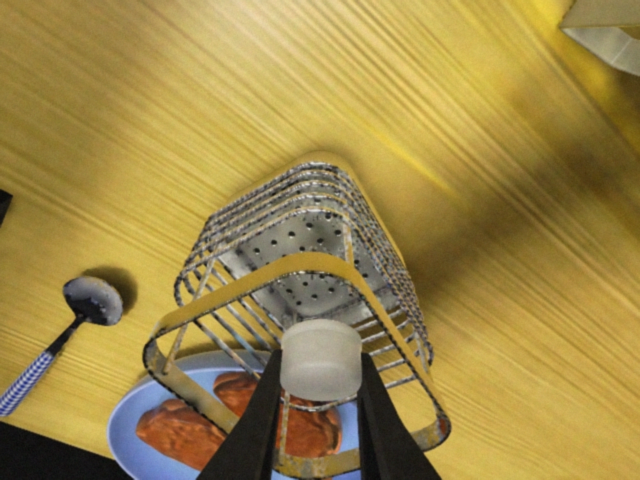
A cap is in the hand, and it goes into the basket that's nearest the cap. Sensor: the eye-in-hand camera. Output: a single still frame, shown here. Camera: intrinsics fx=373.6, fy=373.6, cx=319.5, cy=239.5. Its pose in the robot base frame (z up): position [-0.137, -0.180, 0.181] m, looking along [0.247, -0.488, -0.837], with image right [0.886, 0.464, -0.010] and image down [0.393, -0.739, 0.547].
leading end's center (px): [321, 341]

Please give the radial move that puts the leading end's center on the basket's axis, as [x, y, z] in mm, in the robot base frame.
[-3.1, -3.0, 0.0]
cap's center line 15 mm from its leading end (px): [320, 377]
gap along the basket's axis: 6.2 mm

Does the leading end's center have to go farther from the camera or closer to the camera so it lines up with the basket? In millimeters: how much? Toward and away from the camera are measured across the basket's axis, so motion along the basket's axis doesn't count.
farther, 1.3 mm

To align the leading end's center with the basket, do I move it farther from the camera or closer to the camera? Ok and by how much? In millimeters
farther, 1.3 mm
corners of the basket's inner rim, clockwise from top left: [159, 287], [331, 197], [441, 369], [299, 417]
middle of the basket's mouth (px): [311, 331]

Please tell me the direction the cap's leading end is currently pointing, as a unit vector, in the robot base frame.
[-0.07, 0.17, -0.98]
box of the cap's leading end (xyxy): [281, 318, 361, 361]

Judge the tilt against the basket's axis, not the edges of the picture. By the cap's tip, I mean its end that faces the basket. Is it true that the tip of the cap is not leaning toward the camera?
No

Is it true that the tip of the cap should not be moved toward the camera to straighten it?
Yes
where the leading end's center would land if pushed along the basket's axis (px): [321, 329]
